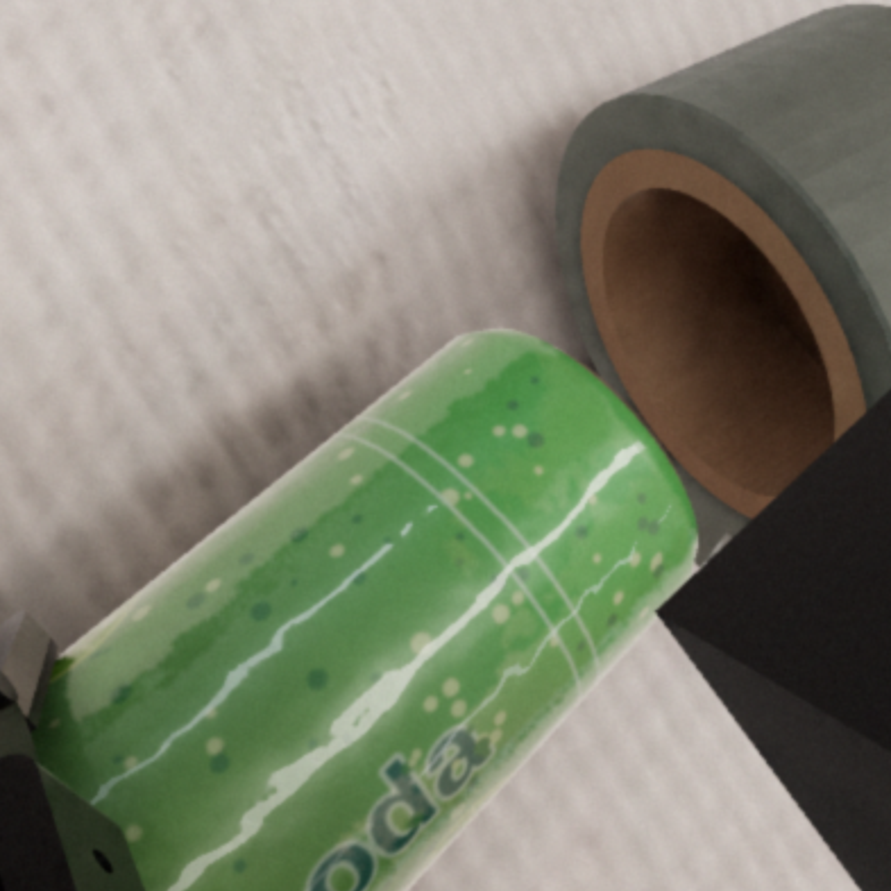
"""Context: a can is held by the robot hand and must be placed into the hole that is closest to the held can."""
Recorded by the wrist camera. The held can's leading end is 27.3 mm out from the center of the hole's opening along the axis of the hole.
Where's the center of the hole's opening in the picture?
(707, 347)

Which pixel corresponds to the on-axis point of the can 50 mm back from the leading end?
(360, 656)

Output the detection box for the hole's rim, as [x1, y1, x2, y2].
[602, 188, 834, 497]

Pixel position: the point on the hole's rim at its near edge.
(793, 294)

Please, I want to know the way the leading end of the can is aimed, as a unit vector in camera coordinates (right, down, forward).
[0.67, -0.58, 0.47]

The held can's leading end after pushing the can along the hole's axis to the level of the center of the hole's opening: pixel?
(707, 373)

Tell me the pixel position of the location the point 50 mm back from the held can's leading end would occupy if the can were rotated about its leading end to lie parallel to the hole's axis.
(322, 602)

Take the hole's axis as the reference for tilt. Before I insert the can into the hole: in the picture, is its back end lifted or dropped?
Dropped

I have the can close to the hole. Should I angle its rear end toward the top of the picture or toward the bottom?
Top

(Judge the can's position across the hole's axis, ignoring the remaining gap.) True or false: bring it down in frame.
False

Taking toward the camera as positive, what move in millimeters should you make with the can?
4.8 mm

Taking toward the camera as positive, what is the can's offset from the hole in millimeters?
-4.8 mm

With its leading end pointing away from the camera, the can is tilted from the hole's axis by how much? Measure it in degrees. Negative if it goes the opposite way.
1
